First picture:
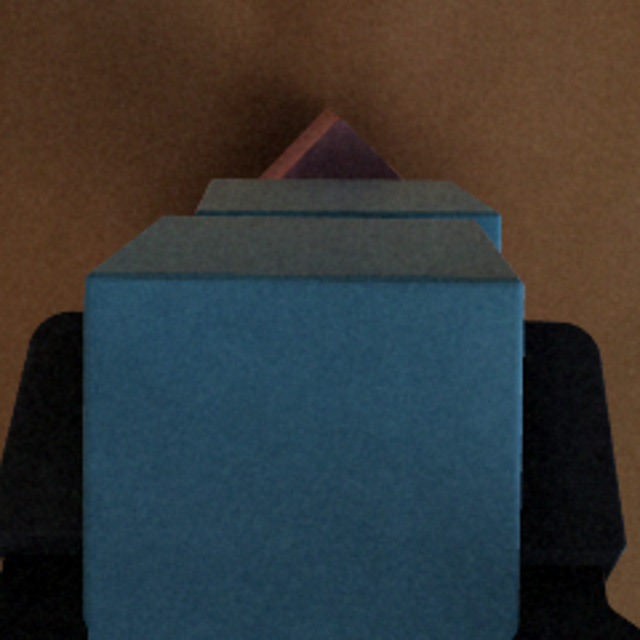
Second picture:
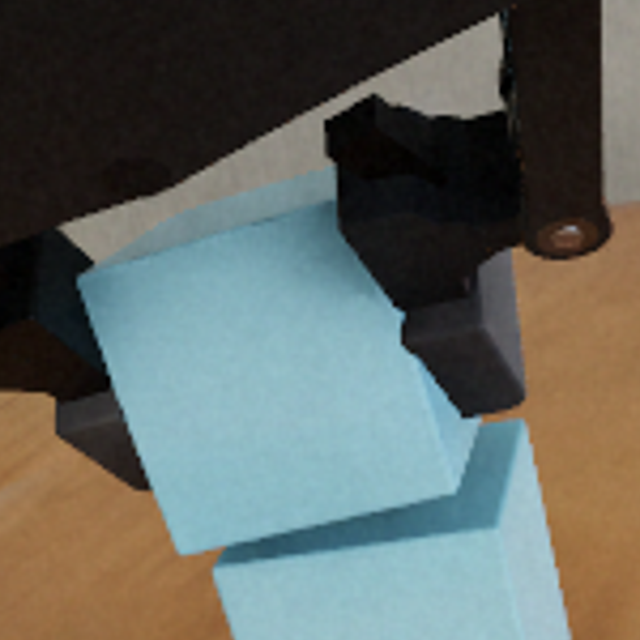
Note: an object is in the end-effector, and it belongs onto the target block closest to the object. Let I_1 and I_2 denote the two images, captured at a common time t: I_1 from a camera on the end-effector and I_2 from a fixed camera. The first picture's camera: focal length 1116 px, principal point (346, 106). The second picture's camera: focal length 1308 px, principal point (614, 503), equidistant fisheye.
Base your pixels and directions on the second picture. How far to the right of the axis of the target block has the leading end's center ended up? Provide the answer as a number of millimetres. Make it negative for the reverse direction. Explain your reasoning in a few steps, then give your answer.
Leading end at (344, 469), target block at (377, 486)
Gap along the axis ≈ 2.6 mm
Pushed straight on, it lands at (350, 490)
Its miss has a component of 27.3 px to the left
Scale that way ≈ 9.23 px/mm
Offset = 27.3 / 9.23 = 3.0 mm
Answer: -3.0
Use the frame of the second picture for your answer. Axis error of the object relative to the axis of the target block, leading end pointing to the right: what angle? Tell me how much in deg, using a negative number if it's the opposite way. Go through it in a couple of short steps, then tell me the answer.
Leading end at (344, 469)
30 mm back along its center line: (256, 203)
If it were straight, that would be at (278, 197)
The difference has a component of 22.7 px to the left
At about 9.86 px/mm, that's 22.7 / 9.86 = 2.3 mm
Its back end leans asin(2.3 / 30) = 4° that way, so its leading end points to the right
Answer: 4
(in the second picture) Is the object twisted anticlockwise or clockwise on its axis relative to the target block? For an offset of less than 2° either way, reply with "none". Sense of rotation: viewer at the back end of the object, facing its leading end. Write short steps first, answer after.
Across its leading end, its midline runs from (219, 498) to (477, 437)
Matched to the target block, that would run from (219, 498) to (477, 437)
So it's rolled about 0°
Answer: none
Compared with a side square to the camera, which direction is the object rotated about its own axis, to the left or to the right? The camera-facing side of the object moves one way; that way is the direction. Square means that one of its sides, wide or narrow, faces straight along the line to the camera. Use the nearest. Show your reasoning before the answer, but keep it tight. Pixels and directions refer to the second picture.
Across its leading end, its midline runs from (219, 498) to (477, 437)
Square to the camera, that would run from (213, 515) to (475, 423)
So it's rolled about 19° to the left
Answer: left
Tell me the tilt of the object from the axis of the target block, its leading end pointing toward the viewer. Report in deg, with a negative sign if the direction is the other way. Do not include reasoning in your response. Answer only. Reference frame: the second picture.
1
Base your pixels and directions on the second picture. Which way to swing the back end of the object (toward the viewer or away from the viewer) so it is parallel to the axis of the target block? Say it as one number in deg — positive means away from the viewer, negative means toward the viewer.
-1
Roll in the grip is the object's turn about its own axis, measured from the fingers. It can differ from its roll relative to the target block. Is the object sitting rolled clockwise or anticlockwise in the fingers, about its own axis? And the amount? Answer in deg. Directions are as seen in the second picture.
anticlockwise, 1°
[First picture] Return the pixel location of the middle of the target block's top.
(347, 364)
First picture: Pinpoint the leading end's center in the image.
(317, 373)
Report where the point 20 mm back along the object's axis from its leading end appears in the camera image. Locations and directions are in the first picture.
(307, 444)
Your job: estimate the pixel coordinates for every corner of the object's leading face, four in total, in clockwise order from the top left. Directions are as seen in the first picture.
(160, 214), (478, 218), (473, 531), (158, 526)
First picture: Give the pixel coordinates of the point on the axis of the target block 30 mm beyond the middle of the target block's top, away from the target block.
(377, 478)
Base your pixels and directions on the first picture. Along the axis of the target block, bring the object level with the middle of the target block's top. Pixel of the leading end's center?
(316, 366)
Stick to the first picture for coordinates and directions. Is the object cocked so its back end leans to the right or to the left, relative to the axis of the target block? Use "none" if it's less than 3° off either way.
left
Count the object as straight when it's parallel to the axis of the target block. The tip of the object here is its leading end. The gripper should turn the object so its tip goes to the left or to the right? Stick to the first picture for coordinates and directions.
So the tip goes to the left.
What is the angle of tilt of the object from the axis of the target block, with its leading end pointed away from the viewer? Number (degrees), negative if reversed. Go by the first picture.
1
